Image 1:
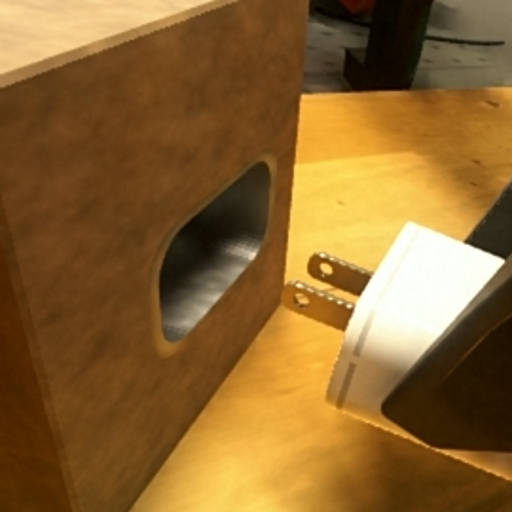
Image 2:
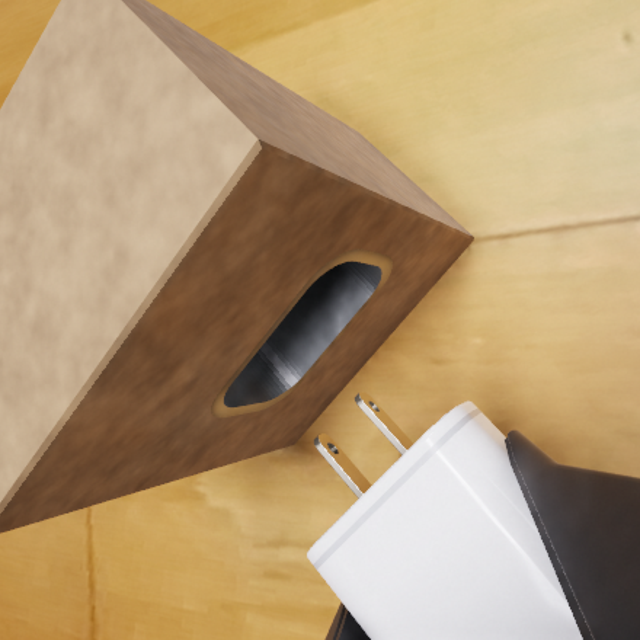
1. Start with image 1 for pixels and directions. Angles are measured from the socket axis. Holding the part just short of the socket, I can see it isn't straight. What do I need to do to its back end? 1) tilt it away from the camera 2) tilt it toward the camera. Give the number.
2

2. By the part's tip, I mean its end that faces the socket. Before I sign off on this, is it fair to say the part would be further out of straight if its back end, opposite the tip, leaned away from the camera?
Yes

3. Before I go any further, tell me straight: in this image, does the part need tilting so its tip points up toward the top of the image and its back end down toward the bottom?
No

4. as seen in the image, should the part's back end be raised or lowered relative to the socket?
it should be raised.

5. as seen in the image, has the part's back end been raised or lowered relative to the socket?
it's been lowered.

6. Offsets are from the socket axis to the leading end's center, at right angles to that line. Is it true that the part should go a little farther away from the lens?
Yes

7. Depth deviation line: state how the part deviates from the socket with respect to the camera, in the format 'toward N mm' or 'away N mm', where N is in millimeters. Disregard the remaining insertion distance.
toward 5.2 mm

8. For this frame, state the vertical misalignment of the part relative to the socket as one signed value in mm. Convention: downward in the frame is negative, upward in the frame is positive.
-1.0 mm
